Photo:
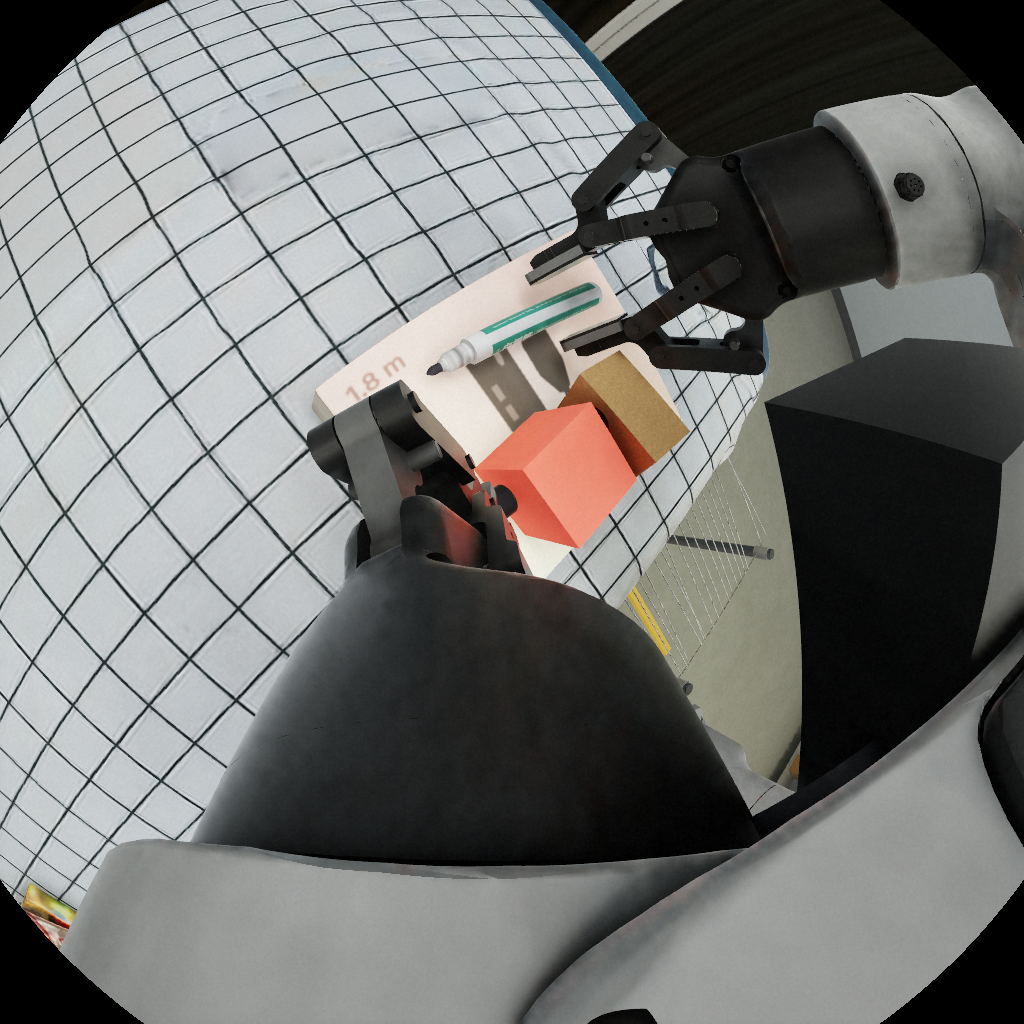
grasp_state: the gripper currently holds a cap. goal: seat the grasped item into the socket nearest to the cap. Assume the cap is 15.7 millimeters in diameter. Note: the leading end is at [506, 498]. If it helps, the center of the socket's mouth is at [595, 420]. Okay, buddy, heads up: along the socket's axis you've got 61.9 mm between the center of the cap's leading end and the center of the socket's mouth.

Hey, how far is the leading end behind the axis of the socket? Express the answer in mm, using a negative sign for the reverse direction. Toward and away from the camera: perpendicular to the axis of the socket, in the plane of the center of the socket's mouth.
10.0
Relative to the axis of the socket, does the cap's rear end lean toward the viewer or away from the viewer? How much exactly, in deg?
toward, 9 deg
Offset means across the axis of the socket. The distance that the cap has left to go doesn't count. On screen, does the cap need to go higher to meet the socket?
Yes
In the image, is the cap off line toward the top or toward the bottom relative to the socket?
Toward the bottom
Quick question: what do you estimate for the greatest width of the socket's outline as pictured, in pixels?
33 px
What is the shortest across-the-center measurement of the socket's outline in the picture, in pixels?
20 px
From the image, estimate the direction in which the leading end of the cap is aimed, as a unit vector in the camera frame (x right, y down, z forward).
[0.69, -0.52, 0.51]
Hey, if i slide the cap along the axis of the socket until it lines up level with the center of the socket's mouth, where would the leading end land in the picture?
[592, 434]
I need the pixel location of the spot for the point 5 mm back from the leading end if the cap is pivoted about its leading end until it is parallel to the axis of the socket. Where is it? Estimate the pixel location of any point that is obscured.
[498, 504]
